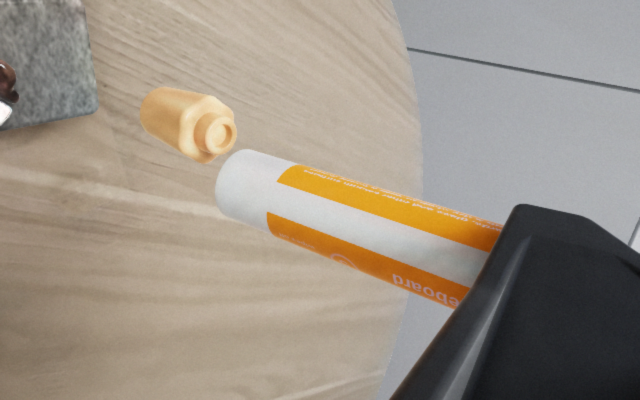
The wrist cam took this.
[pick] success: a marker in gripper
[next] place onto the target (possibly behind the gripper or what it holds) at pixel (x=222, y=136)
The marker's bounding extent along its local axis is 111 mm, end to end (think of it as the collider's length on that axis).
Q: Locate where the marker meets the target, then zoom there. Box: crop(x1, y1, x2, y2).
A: crop(140, 50, 410, 320)
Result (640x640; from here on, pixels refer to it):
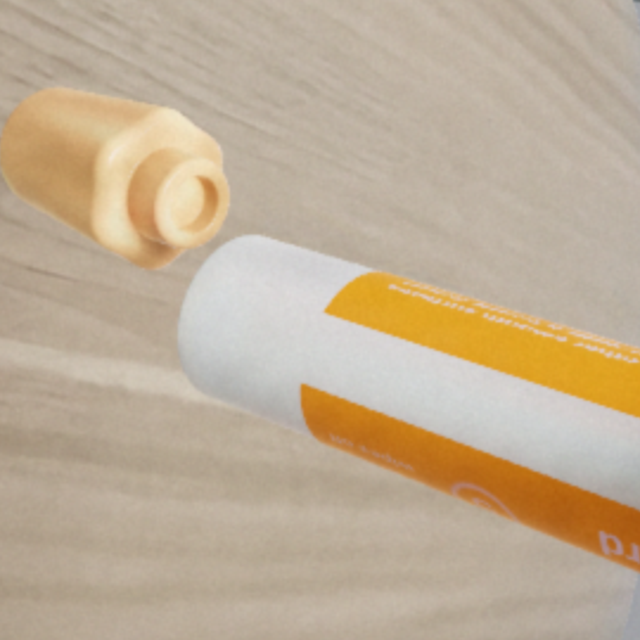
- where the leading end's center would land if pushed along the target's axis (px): (138, 269)
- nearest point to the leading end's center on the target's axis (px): (297, 246)
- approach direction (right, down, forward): [-0.75, -0.33, 0.58]
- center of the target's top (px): (195, 205)
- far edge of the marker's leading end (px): (286, 335)
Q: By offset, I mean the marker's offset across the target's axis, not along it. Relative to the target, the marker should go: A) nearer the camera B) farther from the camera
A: B
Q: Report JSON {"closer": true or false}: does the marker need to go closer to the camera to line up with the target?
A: {"closer": false}
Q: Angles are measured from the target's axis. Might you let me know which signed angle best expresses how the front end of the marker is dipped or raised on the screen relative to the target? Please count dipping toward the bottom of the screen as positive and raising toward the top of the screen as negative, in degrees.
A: +4.3°
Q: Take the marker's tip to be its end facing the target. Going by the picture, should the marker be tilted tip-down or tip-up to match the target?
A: tip-up
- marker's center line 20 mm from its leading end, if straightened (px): (376, 382)
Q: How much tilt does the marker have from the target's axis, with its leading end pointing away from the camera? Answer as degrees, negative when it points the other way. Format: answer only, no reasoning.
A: -3.8
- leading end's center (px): (237, 316)
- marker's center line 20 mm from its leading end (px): (390, 370)
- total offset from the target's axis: 10.1 mm
